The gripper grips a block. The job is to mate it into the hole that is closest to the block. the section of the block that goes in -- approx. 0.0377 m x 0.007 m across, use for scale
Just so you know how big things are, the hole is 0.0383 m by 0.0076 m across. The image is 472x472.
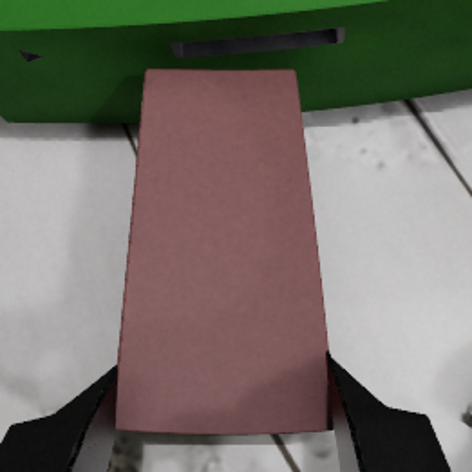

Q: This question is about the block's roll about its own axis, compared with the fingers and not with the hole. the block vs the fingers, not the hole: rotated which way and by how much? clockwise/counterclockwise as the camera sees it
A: clockwise, 7°
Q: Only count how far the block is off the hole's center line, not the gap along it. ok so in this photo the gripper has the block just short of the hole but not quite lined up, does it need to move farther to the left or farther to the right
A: farther to the right
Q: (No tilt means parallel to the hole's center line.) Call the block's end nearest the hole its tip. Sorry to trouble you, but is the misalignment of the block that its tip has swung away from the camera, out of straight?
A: Yes
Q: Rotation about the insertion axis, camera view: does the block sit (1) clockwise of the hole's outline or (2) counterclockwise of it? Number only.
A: 1
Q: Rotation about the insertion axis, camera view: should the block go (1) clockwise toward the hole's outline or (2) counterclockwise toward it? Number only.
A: 2
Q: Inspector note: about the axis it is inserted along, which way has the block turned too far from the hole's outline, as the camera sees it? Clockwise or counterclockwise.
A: clockwise
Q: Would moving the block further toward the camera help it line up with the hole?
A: Yes
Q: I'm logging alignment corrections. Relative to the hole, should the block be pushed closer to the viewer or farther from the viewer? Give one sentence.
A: It should be pushed closer to the viewer.
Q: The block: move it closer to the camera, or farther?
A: Closer
